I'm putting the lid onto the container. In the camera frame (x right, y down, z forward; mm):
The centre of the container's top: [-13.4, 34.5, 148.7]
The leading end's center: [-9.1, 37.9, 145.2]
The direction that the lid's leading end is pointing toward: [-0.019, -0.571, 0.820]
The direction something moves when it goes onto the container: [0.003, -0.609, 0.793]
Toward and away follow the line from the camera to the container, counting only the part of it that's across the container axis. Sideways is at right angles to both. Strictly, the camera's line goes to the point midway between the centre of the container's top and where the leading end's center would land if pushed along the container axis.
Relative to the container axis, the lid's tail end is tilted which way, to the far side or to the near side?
near side
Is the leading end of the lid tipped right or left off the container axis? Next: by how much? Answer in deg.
left, 1.0°
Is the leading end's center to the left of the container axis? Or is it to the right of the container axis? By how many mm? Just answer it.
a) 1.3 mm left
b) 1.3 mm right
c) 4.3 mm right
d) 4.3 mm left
c
